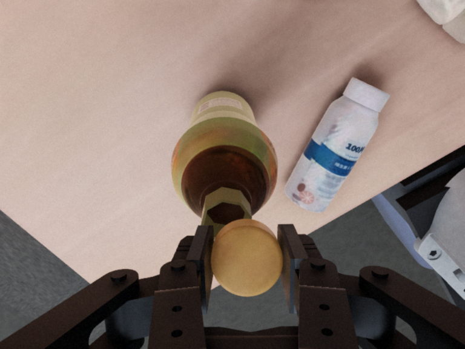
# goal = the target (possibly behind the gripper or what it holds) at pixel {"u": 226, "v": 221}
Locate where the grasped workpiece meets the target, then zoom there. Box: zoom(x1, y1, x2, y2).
zoom(180, 160, 320, 300)
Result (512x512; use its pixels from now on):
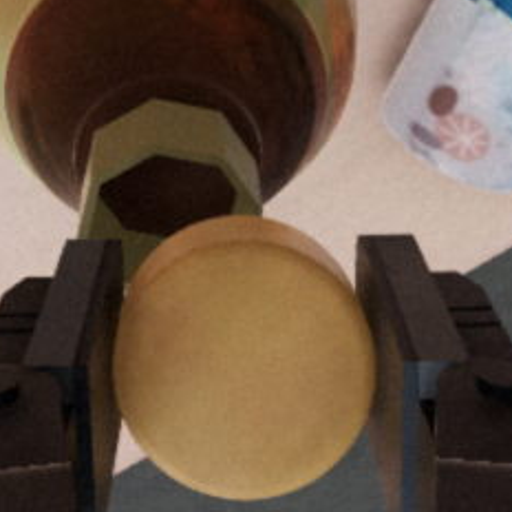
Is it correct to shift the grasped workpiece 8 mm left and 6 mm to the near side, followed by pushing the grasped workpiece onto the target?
No. Swing the grasped workpiece's tail end 23° to the far side, pivoting on its leading end. Then make that move, and slide it straight on.
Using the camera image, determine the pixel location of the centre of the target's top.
[170, 225]
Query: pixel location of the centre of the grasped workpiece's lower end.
[240, 334]
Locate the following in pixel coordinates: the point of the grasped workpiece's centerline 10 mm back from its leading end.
[242, 358]
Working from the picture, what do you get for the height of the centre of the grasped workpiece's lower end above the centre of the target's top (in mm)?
16
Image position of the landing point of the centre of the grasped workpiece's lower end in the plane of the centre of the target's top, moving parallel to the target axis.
[232, 260]
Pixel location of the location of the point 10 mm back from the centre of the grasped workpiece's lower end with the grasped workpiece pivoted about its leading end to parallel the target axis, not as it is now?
[245, 387]
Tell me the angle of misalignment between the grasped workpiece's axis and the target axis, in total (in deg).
23
